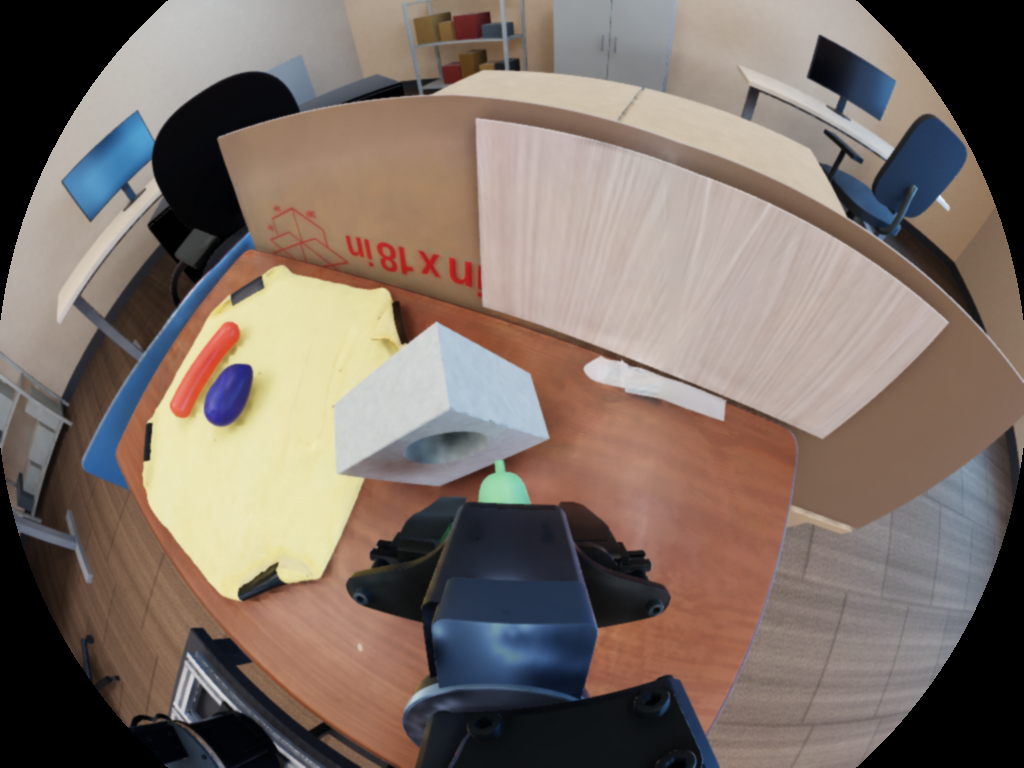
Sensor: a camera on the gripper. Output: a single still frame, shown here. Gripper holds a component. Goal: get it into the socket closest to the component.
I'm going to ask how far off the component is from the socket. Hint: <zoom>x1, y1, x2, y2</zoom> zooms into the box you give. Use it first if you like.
<zoom>360, 260, 630, 530</zoom>
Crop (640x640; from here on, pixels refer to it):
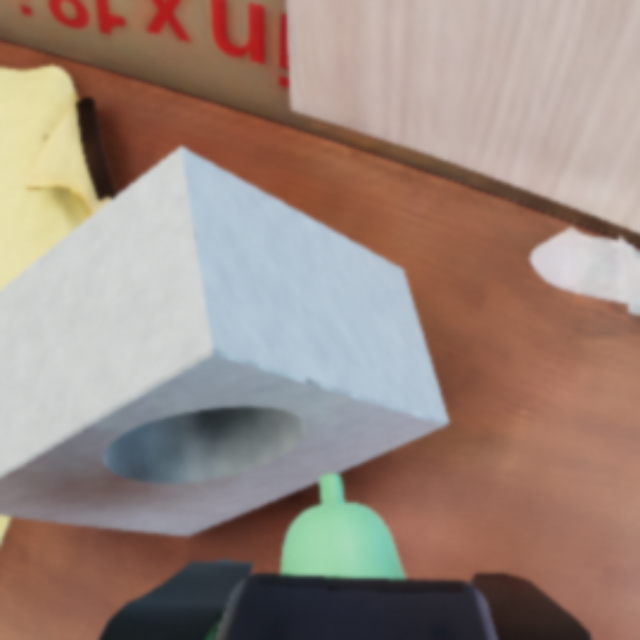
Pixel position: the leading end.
(329, 475)
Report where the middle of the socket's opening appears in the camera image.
(205, 448)
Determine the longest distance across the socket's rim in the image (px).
205 px
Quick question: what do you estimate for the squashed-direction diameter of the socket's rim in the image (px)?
69 px
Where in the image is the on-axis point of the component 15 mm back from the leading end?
(337, 550)
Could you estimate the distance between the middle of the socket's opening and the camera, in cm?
16.7 cm
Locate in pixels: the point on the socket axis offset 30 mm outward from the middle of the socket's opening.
(233, 597)
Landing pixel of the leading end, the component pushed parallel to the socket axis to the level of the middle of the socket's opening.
(318, 426)
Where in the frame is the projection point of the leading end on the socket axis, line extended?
(214, 498)
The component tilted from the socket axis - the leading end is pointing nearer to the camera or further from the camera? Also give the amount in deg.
further, 1°
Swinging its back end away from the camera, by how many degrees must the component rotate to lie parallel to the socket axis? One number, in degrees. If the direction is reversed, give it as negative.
1
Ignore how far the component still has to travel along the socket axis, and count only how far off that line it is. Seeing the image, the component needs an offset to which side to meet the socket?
The left
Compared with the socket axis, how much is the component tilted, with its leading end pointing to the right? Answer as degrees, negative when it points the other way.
7
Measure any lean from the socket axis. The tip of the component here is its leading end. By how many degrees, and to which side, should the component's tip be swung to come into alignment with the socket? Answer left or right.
7 degrees, left
